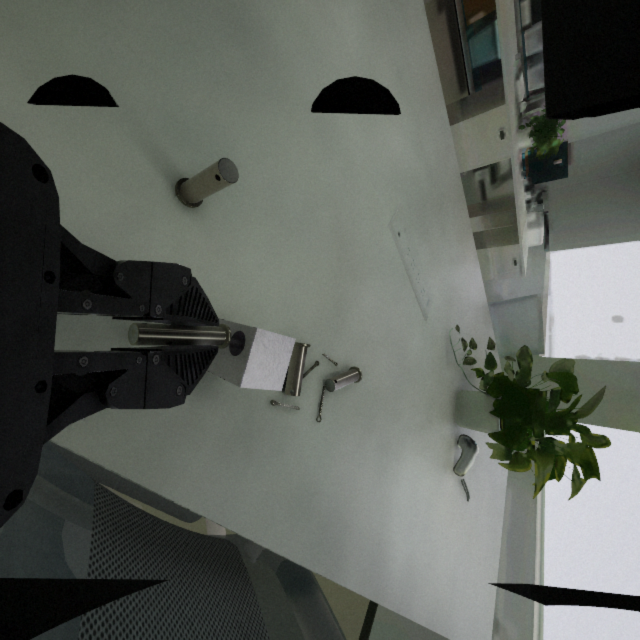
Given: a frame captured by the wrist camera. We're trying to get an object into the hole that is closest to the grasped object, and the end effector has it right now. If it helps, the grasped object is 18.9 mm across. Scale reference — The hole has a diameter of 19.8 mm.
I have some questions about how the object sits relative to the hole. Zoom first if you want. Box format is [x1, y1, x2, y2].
[120, 240, 290, 410]
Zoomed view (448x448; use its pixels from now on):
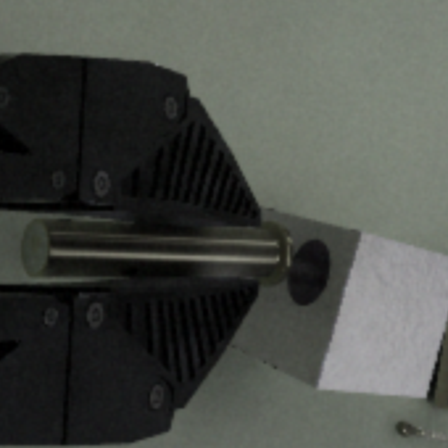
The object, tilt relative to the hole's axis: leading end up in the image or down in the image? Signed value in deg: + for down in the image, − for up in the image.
-10
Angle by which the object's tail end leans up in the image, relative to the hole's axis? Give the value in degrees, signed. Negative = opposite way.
-10
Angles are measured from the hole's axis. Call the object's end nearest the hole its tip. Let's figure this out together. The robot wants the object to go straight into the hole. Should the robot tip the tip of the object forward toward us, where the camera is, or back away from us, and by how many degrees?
Forward toward us, 6 degrees.
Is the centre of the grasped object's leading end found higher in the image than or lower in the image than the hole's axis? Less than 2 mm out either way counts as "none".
higher
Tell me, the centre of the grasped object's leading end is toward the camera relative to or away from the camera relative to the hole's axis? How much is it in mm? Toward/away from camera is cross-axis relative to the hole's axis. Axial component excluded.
away, 4 mm
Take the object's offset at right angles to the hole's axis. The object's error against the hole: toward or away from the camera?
Away
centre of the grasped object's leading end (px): (273,253)
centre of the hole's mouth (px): (308,272)
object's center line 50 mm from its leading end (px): (96,249)
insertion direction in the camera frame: [0.61, 0.24, 0.75]
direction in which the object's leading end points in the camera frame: [0.56, 0.06, 0.82]
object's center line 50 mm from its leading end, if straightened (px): (93,212)
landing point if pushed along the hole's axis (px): (303,260)
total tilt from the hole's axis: 11°
